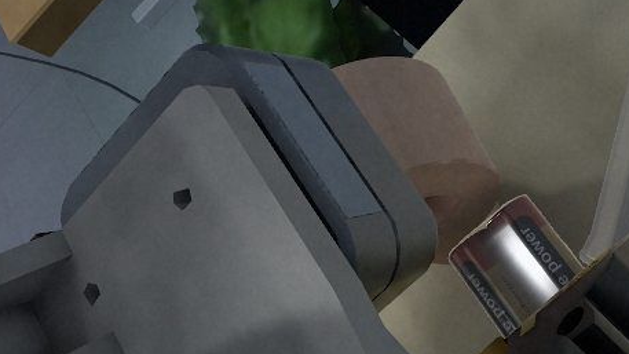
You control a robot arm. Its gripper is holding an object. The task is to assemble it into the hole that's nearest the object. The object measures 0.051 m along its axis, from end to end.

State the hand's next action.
Swing the object's tail end 9.3° left and 11.4° to the near side, pivoting on its leading end. Shift the object 21 mm left and 9 mm to the near side. Then slide it straight in.
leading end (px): (484, 222)
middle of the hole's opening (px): (400, 232)
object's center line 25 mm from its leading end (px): (540, 297)
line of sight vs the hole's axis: 65.9°
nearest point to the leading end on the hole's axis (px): (407, 246)
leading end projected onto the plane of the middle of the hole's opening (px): (477, 208)
